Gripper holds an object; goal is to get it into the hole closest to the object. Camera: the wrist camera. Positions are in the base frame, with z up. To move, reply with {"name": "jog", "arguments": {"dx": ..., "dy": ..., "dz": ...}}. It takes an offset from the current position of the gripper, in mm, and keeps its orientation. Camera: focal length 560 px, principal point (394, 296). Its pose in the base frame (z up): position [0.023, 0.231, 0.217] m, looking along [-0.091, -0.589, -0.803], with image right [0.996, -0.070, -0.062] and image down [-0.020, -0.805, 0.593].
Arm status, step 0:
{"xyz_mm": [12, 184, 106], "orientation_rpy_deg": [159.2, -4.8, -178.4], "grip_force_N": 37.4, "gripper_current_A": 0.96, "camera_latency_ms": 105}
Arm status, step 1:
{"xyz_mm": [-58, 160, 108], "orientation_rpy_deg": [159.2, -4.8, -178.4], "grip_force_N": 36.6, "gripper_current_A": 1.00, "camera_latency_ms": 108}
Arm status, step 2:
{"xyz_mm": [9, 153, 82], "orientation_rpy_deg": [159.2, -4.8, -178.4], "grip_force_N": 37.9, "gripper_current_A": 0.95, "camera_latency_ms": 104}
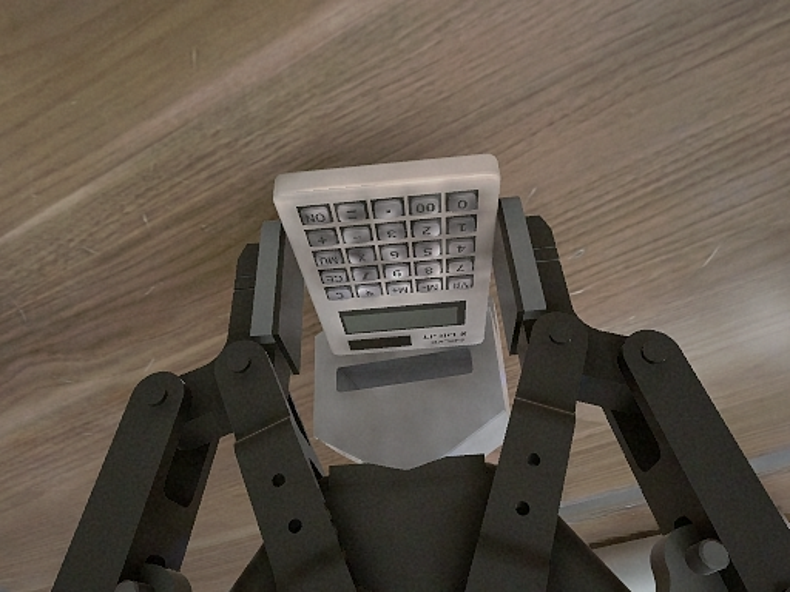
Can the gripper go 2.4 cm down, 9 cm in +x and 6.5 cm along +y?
{"name": "jog", "arguments": {"dx": 90, "dy": 65, "dz": -24}}

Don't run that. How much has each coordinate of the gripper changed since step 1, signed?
[67, -7, -26]

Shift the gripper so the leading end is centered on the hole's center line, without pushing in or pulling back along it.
{"name": "jog", "arguments": {"dx": -9, "dy": -1, "dz": -1}}
